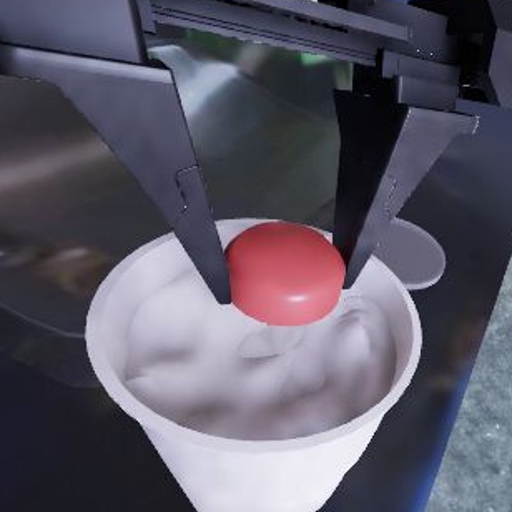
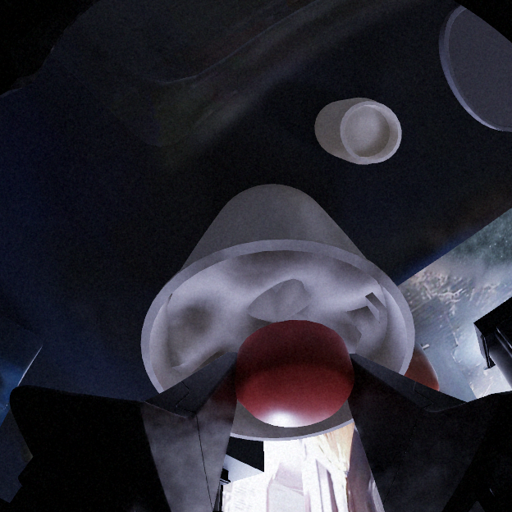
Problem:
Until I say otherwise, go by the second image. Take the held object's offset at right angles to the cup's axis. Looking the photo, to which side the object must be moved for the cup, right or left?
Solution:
Left
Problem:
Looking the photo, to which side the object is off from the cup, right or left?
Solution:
Right
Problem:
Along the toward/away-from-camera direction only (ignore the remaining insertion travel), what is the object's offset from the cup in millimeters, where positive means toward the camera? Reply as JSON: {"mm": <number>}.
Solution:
{"mm": 8.4}
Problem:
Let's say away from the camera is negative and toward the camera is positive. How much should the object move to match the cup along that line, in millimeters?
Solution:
-8.4 mm
